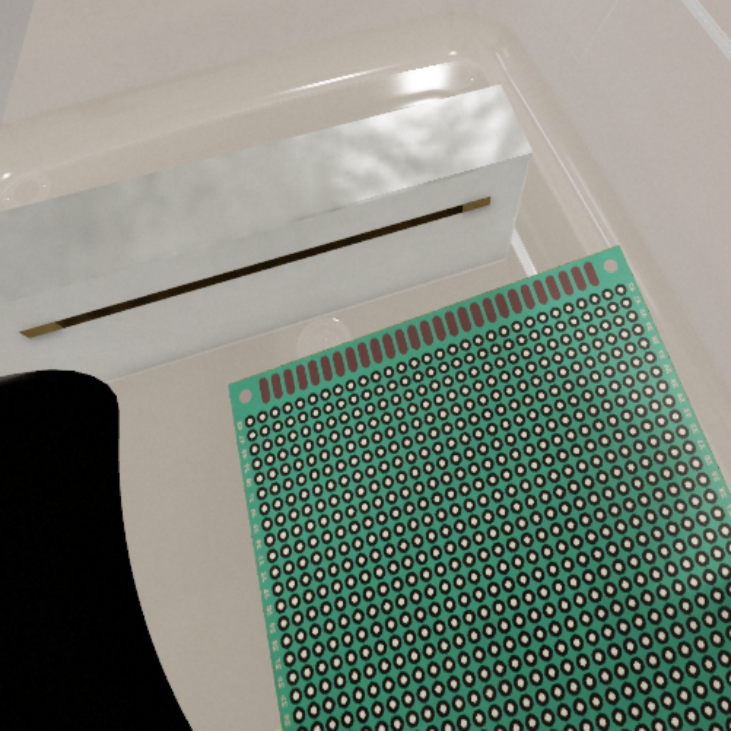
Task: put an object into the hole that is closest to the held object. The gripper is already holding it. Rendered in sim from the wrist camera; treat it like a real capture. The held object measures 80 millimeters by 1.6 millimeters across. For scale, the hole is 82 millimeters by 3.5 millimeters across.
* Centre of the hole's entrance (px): [272, 263]
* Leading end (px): [422, 315]
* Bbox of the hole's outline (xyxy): [54, 204, 463, 327]
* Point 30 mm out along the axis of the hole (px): [303, 410]

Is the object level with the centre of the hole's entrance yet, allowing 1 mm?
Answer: No
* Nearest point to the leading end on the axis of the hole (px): [292, 360]
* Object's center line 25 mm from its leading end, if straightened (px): [464, 449]

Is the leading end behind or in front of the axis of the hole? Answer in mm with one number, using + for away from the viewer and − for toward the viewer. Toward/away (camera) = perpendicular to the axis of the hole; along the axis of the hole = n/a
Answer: -2.7

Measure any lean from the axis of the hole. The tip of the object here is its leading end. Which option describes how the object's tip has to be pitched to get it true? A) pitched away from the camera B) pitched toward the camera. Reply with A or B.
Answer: A

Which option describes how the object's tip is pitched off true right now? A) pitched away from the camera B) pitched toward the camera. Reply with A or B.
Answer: B

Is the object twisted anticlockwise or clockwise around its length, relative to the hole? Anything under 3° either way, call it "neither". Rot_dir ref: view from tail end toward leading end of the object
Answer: Anticlockwise
